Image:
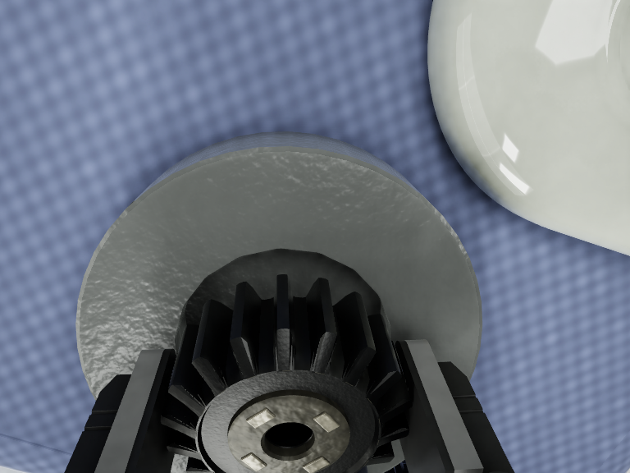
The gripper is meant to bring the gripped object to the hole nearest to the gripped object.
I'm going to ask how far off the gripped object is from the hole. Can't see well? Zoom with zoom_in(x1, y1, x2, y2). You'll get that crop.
zoom_in(150, 113, 510, 473)
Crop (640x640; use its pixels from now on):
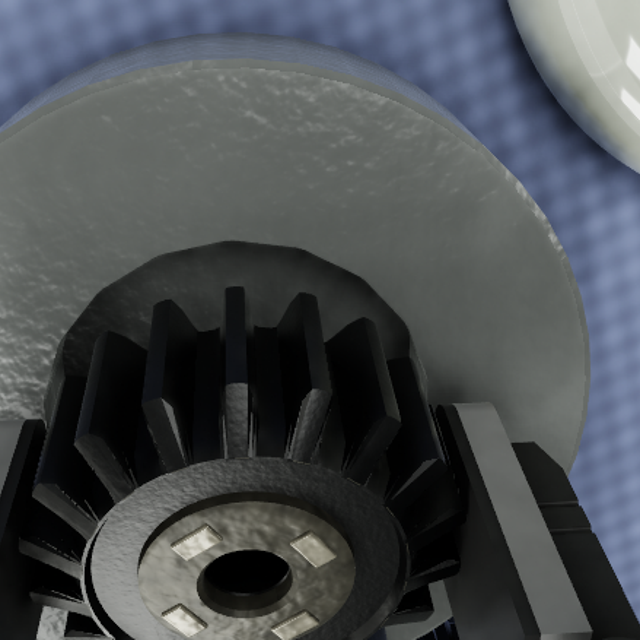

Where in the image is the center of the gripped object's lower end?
(243, 443)

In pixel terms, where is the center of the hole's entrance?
(239, 419)

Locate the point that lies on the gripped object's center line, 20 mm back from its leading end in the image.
(247, 565)

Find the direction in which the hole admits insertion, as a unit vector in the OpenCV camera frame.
[-0.06, -0.35, 0.94]

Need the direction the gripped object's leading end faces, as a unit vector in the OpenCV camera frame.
[-0.07, -0.49, 0.87]

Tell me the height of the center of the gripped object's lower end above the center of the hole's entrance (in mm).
5 mm

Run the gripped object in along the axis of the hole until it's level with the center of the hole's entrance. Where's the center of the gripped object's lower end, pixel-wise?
(243, 421)

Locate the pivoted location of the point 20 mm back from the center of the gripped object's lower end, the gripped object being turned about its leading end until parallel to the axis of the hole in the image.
(245, 545)

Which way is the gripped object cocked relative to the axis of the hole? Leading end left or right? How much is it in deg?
Left, 0.5 degrees

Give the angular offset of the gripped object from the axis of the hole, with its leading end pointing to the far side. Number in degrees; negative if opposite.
-8.9

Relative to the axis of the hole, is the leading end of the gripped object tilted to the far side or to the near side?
Near side
